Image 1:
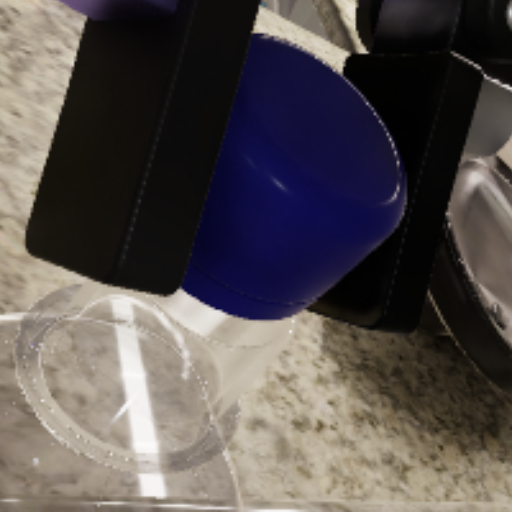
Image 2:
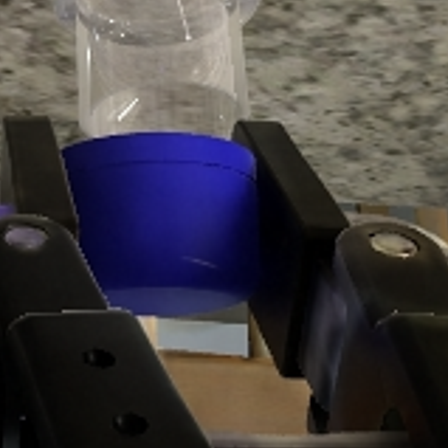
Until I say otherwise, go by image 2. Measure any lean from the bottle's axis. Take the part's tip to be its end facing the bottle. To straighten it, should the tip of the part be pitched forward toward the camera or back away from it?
The tip should be pitched back away from the camera.

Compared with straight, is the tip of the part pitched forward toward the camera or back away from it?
The tip is pitched forward toward the camera.

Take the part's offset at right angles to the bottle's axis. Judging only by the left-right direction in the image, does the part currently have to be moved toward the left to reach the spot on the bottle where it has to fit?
No

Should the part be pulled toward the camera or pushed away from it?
pushed

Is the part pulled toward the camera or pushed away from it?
pulled
